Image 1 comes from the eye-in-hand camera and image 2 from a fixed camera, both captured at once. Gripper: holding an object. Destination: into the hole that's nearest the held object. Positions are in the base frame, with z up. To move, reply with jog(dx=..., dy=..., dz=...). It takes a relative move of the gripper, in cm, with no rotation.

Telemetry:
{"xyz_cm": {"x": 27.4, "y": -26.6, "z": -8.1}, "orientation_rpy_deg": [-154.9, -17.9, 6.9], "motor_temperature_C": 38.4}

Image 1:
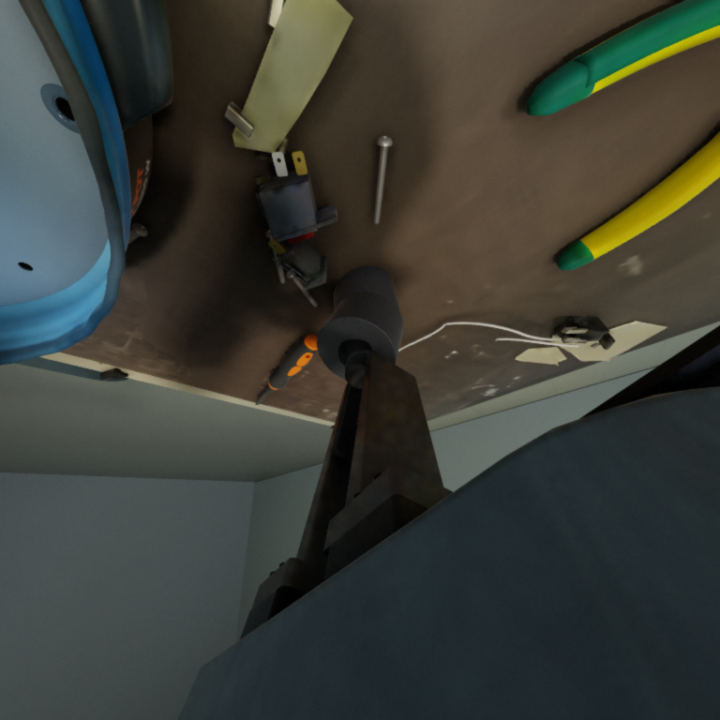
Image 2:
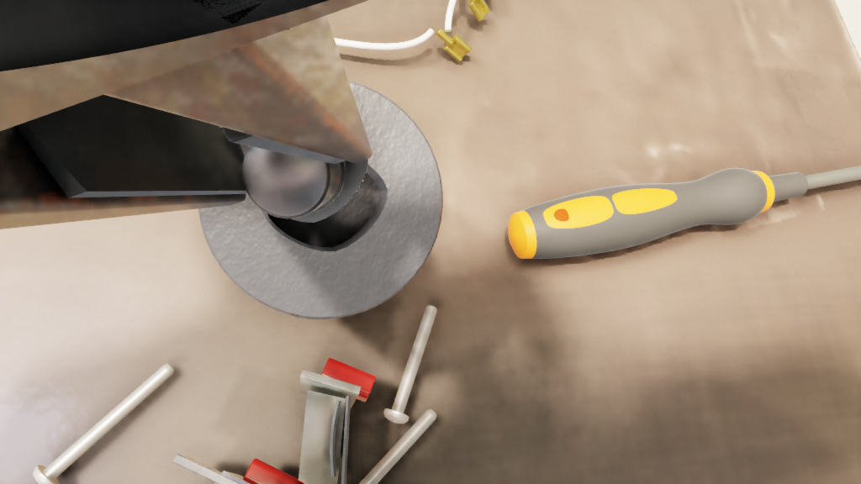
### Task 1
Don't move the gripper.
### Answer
jog(dx=0.0, dy=0.0, dz=0.0)
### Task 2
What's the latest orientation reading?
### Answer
[-154.9, -17.9, 6.9]
